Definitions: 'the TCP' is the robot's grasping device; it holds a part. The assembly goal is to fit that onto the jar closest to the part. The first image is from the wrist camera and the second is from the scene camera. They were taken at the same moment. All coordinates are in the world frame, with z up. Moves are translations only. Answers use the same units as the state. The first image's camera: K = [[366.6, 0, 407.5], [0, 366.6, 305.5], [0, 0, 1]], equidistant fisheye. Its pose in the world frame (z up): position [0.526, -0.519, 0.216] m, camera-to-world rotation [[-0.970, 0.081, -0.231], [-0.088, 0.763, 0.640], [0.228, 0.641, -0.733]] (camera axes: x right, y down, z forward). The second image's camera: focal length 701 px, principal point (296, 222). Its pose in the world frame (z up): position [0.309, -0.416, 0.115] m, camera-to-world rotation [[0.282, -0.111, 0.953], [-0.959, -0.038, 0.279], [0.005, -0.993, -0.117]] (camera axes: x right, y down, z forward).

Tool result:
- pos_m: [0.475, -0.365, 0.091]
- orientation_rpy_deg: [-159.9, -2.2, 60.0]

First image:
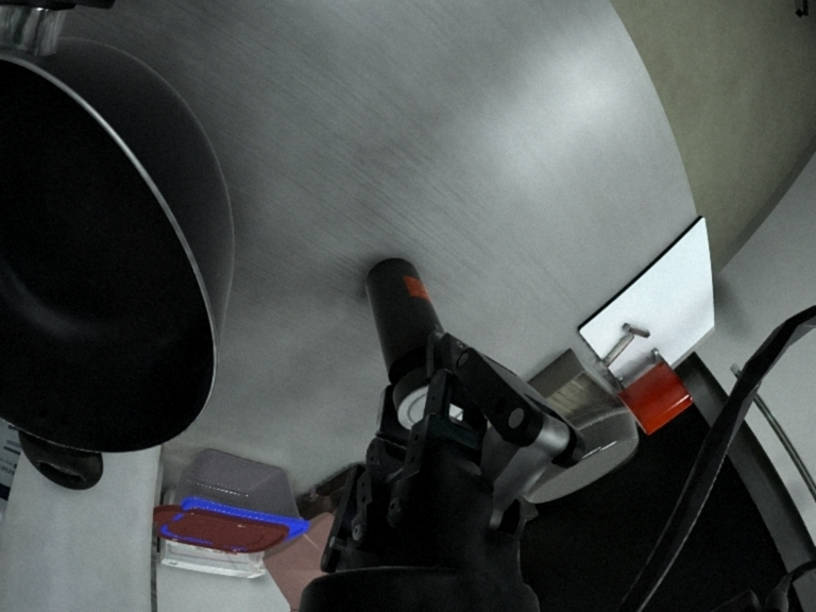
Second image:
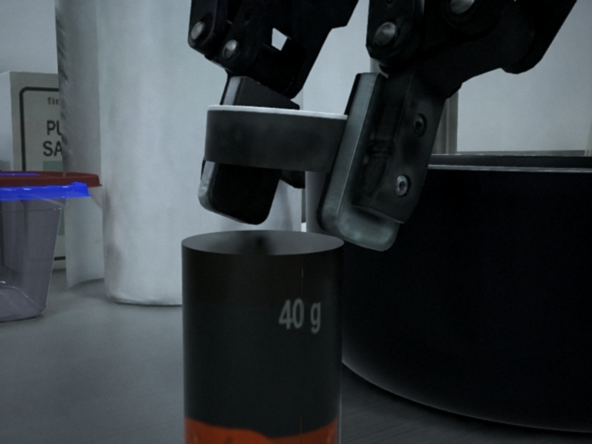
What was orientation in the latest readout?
[-159.9, -2.2, 60.0]
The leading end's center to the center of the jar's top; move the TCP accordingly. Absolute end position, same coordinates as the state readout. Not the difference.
[0.474, -0.359, 0.073]
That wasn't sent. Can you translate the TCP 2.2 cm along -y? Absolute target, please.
[0.475, -0.387, 0.091]
